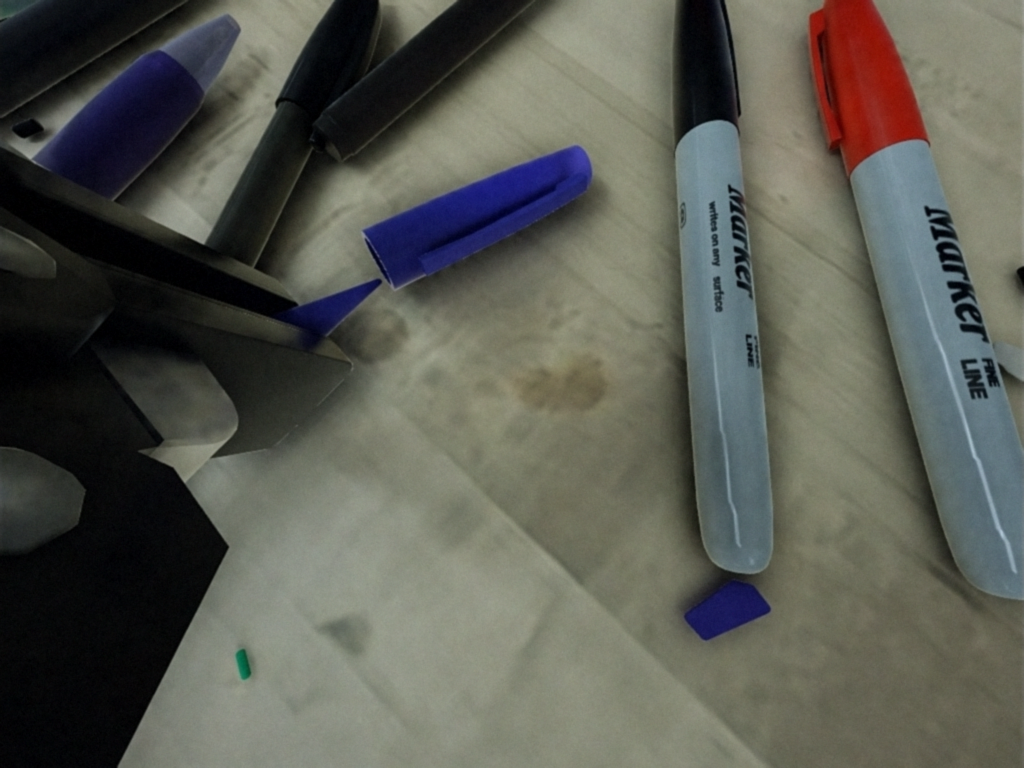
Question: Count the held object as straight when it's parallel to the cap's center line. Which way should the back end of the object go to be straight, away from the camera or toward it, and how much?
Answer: Away from the camera, 12 degrees.
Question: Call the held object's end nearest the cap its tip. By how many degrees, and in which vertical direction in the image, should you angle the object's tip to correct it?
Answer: 5° down
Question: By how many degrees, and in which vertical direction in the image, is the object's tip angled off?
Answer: 5° up
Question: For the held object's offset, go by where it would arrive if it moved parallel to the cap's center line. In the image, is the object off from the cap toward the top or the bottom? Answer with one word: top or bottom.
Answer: bottom
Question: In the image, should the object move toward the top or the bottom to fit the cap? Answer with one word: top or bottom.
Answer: top
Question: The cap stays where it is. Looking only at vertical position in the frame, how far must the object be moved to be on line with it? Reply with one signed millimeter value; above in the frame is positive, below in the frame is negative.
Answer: +3 mm
